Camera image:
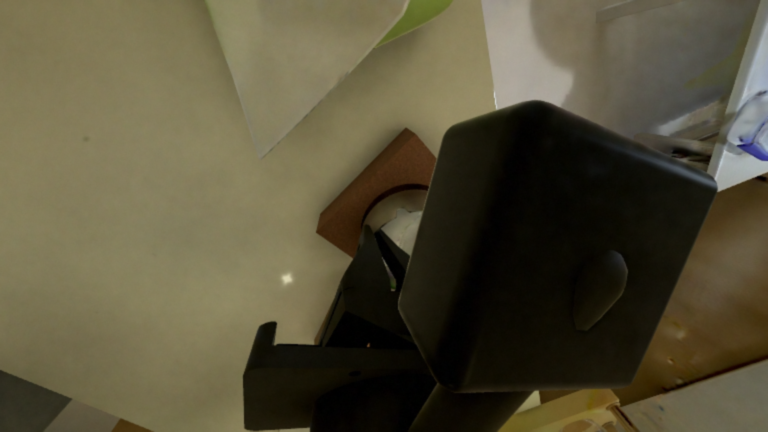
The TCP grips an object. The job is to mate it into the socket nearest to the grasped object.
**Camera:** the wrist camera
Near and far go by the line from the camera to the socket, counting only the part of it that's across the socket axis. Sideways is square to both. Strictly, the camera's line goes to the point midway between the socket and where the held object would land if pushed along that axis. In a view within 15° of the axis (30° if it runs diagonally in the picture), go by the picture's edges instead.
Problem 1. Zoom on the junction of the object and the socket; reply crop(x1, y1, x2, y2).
crop(330, 150, 530, 350)
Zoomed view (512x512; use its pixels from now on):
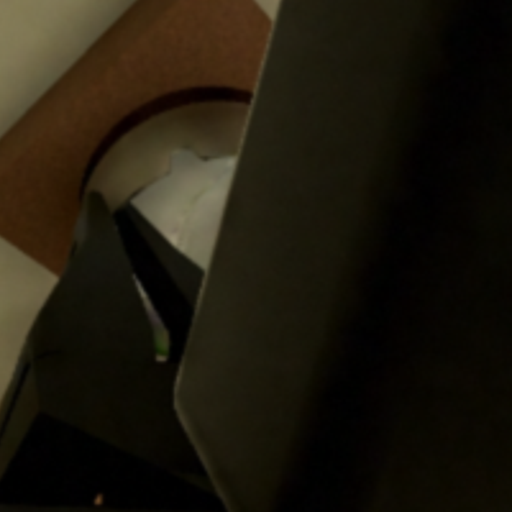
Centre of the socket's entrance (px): x=199, y=199
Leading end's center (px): x=201, y=207
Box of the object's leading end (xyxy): [80, 99, 317, 294]
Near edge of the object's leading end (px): x=160, y=111
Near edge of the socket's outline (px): x=156, y=97
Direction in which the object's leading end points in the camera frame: [-0.14, -0.55, 0.83]
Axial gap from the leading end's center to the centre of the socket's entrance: 0.5 cm
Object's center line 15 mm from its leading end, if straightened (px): x=211, y=232
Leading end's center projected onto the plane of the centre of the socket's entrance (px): x=198, y=199
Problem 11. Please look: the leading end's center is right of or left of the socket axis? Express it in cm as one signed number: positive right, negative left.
-0.1
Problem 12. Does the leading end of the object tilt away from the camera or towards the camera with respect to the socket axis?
Towards
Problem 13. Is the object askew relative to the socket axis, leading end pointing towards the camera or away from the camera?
Towards
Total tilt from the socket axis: 5°
